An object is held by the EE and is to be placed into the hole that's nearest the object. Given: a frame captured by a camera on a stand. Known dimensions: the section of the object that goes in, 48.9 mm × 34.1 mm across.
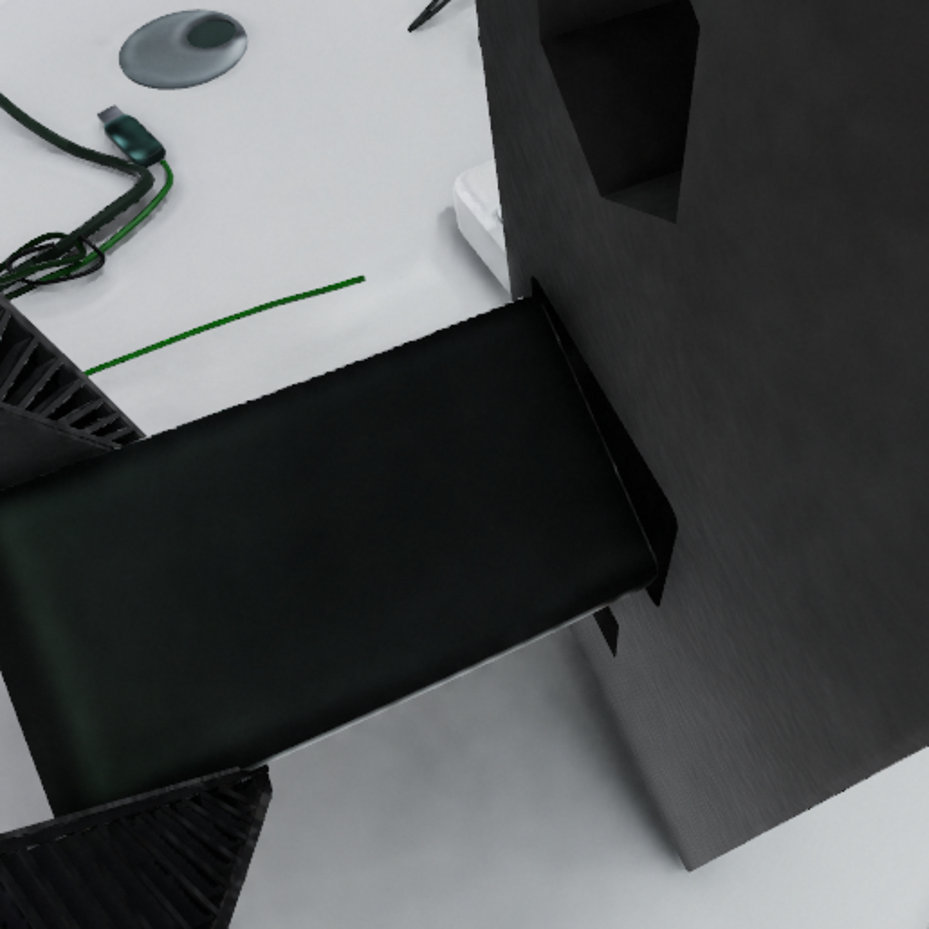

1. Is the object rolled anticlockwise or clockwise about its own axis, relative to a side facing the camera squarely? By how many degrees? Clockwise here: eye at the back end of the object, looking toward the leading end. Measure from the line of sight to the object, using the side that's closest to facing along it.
Anticlockwise, 8 degrees
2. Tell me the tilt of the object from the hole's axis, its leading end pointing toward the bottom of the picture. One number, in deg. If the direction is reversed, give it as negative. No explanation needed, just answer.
0
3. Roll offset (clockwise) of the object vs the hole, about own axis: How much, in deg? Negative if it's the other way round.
+21
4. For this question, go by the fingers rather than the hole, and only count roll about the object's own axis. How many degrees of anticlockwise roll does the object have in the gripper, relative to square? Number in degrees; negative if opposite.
-8
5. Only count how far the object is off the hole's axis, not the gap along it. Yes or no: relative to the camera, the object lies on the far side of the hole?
Yes
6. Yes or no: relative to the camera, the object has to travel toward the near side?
Yes
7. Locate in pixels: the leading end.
(587, 452)
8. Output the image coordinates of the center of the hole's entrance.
(596, 447)
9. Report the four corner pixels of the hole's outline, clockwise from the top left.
(529, 267), (679, 519), (658, 613), (541, 398)
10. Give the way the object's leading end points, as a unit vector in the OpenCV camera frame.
[0.91, -0.38, 0.18]
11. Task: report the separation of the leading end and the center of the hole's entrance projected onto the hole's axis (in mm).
1.1 mm
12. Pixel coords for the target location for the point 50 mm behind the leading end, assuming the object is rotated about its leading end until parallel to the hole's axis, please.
(304, 566)
